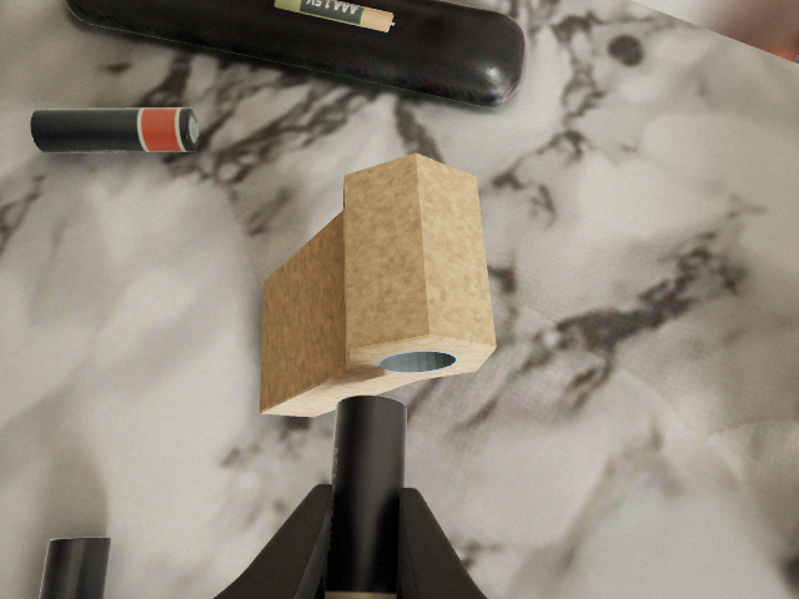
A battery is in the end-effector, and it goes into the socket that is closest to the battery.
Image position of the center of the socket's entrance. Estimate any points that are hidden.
x=417, y=362

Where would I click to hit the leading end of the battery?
x=371, y=405

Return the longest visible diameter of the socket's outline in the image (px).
77 px

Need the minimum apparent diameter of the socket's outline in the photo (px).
20 px

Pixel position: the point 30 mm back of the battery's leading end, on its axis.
x=362, y=571

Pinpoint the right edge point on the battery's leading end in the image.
x=407, y=406

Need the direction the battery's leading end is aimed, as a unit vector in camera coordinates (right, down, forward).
[0.03, -0.89, 0.46]

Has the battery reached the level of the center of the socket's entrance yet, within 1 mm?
No

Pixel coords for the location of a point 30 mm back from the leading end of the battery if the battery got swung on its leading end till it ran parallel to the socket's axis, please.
x=377, y=571

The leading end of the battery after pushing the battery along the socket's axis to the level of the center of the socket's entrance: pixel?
x=370, y=367

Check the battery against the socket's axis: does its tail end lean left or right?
Left

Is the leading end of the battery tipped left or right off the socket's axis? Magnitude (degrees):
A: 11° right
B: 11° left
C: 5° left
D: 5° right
D

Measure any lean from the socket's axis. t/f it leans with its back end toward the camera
true

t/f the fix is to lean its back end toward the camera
false

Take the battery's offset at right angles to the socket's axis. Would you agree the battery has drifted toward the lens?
No
